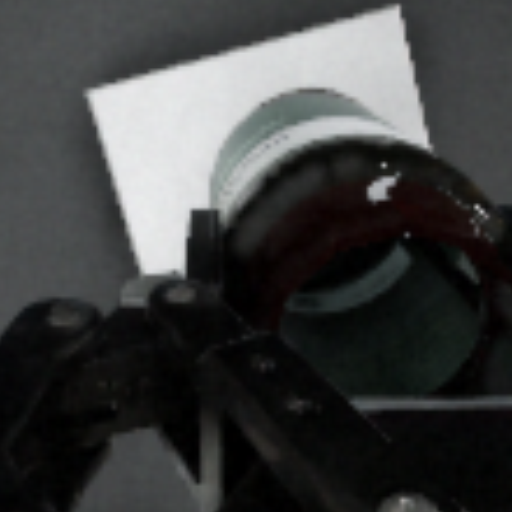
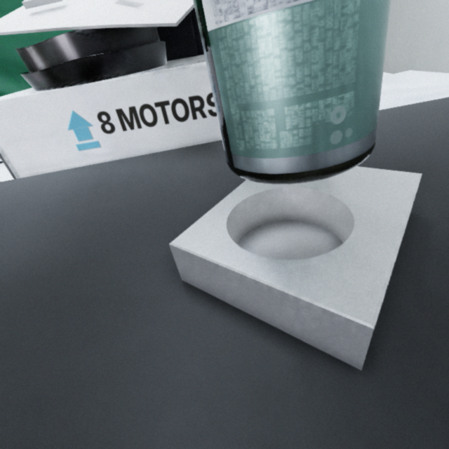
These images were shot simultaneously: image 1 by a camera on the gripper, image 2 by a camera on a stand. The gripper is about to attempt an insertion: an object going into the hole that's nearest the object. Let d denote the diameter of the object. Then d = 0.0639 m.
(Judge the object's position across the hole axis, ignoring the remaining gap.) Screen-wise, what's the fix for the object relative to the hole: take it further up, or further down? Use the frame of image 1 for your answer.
Take it further down on the screen.

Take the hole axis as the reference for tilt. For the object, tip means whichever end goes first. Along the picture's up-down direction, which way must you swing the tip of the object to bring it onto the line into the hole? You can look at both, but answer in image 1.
Downward

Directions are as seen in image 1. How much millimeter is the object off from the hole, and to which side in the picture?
5 mm to the left
